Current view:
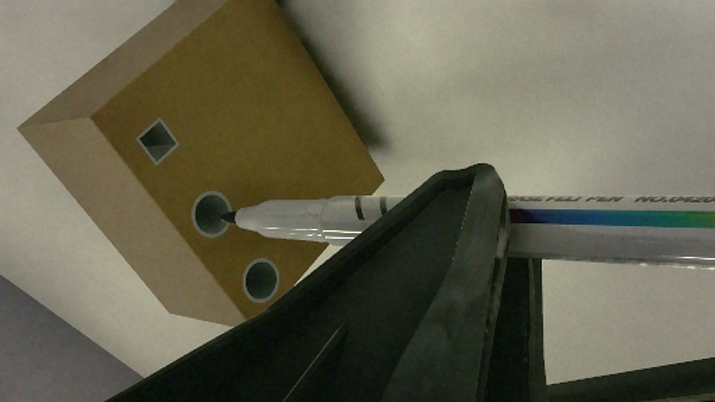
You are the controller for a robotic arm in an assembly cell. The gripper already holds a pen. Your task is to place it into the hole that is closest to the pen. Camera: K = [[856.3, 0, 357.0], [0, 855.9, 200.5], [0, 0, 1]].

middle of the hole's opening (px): (212, 214)
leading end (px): (222, 217)
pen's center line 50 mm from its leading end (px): (388, 222)
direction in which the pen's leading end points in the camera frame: [-0.74, -0.01, 0.67]

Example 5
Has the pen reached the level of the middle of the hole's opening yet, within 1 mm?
no
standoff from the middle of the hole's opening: 4.2 mm
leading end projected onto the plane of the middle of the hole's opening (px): (212, 216)

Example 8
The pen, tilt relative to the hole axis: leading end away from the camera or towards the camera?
towards
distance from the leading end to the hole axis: 0.7 mm
